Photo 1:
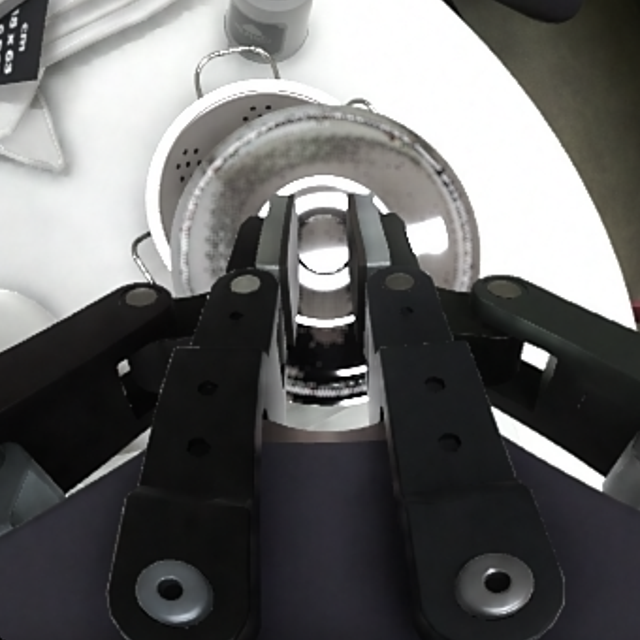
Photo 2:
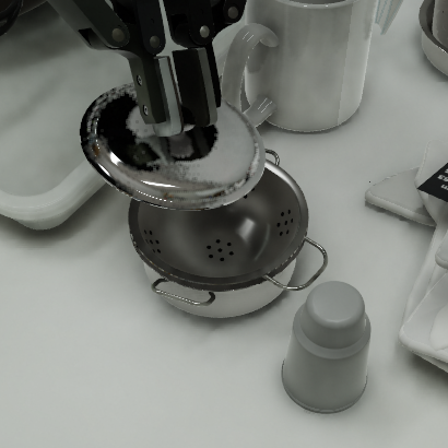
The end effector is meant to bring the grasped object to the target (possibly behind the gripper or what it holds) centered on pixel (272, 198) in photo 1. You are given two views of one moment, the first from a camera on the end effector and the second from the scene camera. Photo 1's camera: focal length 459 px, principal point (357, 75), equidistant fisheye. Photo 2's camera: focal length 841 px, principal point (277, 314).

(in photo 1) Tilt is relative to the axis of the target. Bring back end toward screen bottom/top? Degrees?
Toward screen bottom, 3.9°

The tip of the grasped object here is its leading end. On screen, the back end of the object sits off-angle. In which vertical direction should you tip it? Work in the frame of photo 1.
Down

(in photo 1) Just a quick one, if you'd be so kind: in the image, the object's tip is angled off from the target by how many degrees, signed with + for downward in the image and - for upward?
+3.9°

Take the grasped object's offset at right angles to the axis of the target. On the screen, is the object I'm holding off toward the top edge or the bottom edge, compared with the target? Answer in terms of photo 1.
bottom

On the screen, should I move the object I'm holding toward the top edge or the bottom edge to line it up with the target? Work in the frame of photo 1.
top

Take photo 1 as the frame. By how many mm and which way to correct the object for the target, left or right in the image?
13 mm left

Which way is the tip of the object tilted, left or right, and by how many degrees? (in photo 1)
Right, 11.3 degrees

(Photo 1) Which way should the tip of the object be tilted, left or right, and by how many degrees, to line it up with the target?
Left, 11.3 degrees

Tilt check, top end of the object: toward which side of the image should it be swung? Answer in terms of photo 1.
Right
